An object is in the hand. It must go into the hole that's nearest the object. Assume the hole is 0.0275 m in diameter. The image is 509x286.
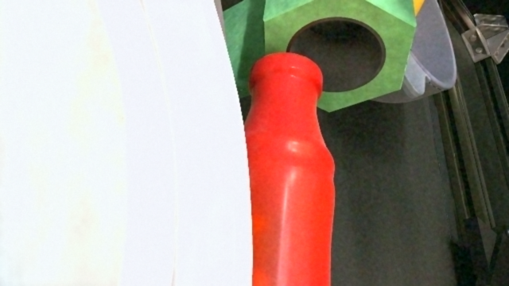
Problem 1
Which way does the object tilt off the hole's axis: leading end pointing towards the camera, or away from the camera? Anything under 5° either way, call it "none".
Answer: towards
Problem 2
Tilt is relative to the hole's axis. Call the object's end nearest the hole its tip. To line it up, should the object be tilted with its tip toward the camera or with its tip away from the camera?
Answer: Tilt it 8.3° with its tip away from the camera.
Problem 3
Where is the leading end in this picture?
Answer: [286, 74]
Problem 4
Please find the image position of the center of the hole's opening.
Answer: [335, 57]
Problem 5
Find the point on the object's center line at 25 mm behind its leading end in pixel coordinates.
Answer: [280, 147]
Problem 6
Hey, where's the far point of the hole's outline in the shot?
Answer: [331, 89]
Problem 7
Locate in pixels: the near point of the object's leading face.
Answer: [286, 50]
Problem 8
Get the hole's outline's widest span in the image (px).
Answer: 92
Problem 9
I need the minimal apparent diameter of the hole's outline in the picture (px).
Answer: 69
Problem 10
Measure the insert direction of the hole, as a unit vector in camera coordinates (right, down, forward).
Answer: [0.11, -0.77, 0.63]
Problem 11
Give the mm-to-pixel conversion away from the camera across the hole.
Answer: 2.5
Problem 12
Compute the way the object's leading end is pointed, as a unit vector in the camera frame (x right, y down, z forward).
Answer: [0.10, -0.85, 0.51]
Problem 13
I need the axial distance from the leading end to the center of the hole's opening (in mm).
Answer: 8.8
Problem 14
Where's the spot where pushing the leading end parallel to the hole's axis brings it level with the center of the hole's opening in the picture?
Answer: [288, 54]
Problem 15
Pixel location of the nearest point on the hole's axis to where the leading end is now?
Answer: [334, 77]
